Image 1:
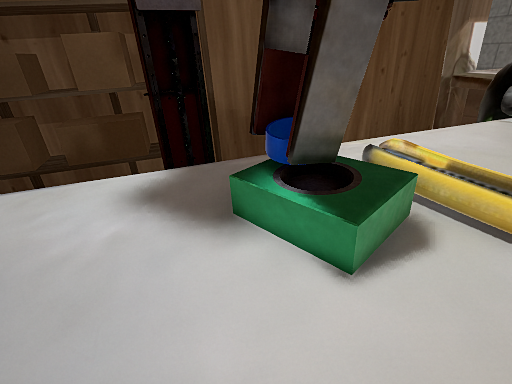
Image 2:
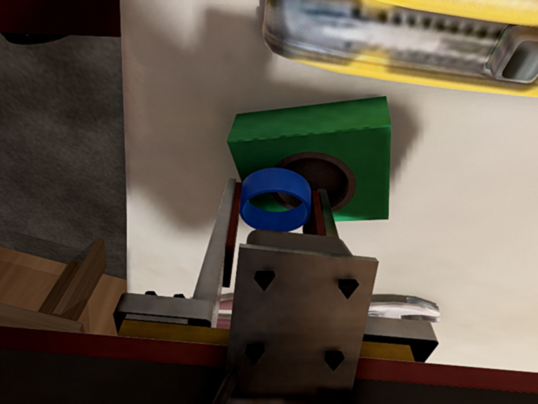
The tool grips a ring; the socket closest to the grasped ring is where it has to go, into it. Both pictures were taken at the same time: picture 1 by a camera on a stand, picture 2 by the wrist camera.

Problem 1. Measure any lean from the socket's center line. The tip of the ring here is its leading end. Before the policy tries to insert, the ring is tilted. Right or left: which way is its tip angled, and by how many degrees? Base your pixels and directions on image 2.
Left, 6 degrees
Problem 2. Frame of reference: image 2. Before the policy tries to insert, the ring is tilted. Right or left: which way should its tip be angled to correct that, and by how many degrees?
Right, 6 degrees
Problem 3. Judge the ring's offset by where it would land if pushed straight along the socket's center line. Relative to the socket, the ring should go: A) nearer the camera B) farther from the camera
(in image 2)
B
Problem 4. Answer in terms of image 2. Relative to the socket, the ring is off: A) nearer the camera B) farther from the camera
A
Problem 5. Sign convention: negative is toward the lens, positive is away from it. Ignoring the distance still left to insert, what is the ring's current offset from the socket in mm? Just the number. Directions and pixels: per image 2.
-1.1
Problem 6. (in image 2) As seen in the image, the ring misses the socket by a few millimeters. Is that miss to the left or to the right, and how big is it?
To the left, 16.6 mm
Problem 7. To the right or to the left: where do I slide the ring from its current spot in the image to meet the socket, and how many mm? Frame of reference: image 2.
To the right, 16.6 mm
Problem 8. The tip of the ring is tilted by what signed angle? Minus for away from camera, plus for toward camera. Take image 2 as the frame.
+4°
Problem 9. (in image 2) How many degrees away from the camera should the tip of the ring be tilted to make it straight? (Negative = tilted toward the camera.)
4°
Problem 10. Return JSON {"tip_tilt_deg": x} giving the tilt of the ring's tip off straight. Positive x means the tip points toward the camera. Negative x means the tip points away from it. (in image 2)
{"tip_tilt_deg": 4}
